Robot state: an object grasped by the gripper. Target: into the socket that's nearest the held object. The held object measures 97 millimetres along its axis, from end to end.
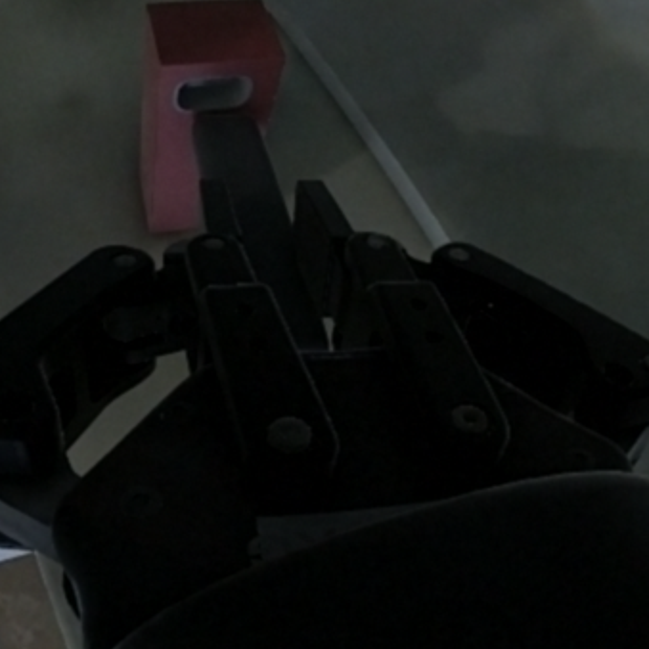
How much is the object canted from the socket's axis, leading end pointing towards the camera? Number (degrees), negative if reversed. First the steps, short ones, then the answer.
Leading end at [222, 124]
50 mm back along its center line: [252, 231]
If it were straight, that would be at [256, 248]
The difference has a component of 14.2 px towards the camera
At about 1.5 px/mm, that's 14.2 / 1.5 = 9.5 mm
Its rear end leans asin(9.5 / 50) = 11° that way, so its leading end points away from the camera
So: -11

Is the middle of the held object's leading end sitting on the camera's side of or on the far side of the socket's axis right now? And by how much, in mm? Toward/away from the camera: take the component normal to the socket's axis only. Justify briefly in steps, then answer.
Leading end at [222, 124], socket at [213, 94]
Gap along the axis ≈ 2.6 mm
Pushed straight in, it lands at [220, 119]
Its miss has a component of 26.1 px away from the camera
Scale that way ≈ 1.85 px/mm
Offset = 26.1 / 1.85 = 14.1 mm
So: Far side, 14.1 mm

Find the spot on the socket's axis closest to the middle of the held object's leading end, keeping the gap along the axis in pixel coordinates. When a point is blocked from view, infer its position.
[215, 99]
